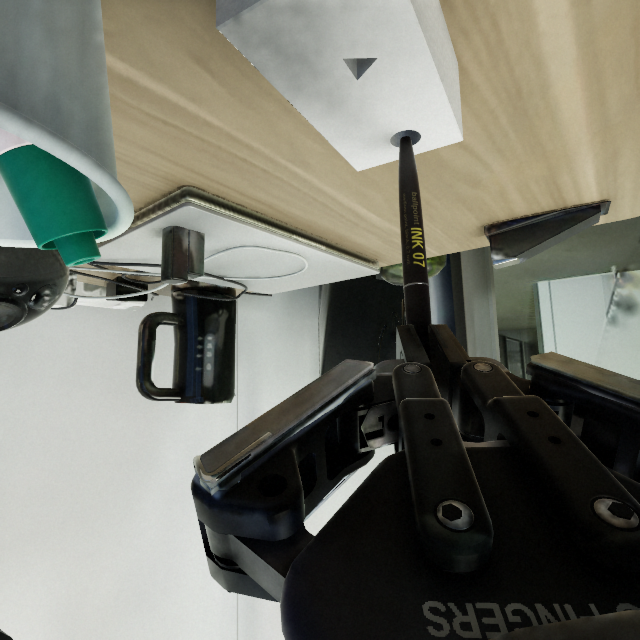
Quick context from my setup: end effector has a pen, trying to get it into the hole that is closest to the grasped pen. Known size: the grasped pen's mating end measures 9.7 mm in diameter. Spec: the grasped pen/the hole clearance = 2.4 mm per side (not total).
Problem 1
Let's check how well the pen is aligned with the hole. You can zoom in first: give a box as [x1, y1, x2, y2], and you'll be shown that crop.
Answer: [350, 110, 460, 220]
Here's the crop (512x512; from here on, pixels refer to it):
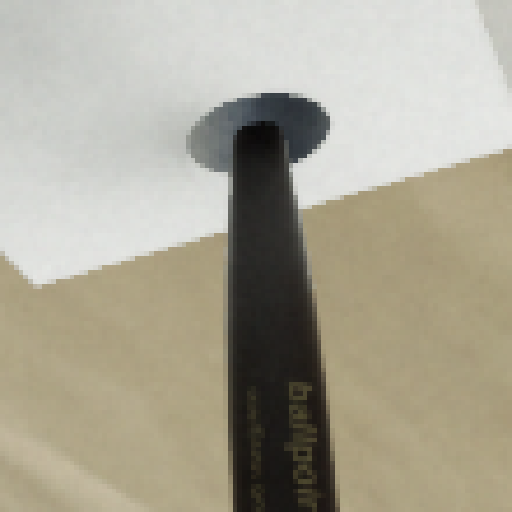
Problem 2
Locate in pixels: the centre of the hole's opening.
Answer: x=258, y=135
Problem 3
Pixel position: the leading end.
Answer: x=257, y=139
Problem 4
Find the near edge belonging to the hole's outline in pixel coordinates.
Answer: x=256, y=94
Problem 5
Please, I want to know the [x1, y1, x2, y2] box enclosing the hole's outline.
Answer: [187, 93, 330, 174]
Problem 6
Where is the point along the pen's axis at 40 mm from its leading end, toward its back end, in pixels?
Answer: x=283, y=493
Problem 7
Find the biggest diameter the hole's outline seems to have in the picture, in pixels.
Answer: 146 px
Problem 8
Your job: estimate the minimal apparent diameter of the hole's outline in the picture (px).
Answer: 78 px
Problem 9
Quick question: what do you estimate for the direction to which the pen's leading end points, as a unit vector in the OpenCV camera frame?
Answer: [-0.01, -0.97, 0.24]
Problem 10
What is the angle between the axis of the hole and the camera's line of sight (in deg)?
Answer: 59°
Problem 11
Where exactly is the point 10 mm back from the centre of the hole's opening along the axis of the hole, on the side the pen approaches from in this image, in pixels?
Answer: x=263, y=227
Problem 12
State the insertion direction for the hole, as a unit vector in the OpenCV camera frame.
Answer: [-0.02, -0.99, 0.13]
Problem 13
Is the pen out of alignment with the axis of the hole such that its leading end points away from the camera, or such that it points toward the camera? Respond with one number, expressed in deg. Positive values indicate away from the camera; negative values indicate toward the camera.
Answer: 6
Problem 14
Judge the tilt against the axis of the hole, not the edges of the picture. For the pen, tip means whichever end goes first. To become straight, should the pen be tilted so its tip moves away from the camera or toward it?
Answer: It should be tilted so its tip moves toward the camera.
